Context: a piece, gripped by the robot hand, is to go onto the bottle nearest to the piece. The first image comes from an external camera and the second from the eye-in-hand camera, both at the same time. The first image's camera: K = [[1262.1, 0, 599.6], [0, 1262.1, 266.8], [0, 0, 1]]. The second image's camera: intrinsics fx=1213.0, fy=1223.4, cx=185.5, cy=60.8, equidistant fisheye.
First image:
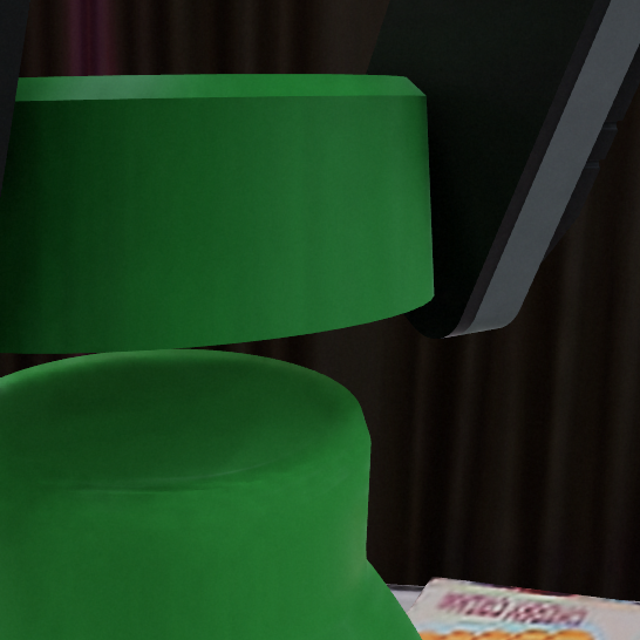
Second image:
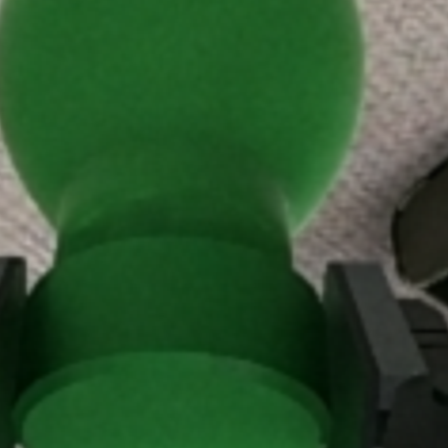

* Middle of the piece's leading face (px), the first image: (180, 304)
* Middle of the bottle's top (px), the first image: (165, 411)
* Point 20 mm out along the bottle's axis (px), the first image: (168, 176)
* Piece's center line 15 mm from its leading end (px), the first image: (168, 114)
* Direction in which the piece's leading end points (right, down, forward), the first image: [0.02, 0.99, 0.13]
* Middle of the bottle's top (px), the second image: (172, 288)
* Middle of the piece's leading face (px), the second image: (174, 327)
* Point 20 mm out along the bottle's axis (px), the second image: (169, 399)
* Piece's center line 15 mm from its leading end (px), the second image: (171, 427)
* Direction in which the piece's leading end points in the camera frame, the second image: [0.02, -0.71, 0.71]
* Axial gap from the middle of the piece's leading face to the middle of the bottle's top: 10.3 mm
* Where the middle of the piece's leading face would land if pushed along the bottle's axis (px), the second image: (175, 271)
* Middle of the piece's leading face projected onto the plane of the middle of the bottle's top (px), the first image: (179, 425)
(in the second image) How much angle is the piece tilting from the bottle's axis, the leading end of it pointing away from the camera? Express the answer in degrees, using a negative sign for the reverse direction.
-10
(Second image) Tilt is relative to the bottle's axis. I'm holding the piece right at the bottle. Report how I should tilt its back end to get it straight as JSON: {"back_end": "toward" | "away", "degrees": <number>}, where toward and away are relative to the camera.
{"back_end": "toward", "degrees": 10}
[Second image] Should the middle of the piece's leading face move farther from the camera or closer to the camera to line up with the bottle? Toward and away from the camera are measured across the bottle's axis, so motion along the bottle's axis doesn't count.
Farther
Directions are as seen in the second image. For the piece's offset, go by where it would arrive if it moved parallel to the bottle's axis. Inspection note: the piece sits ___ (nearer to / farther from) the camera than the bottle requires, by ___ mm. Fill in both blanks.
Nearer to, 3.2 mm
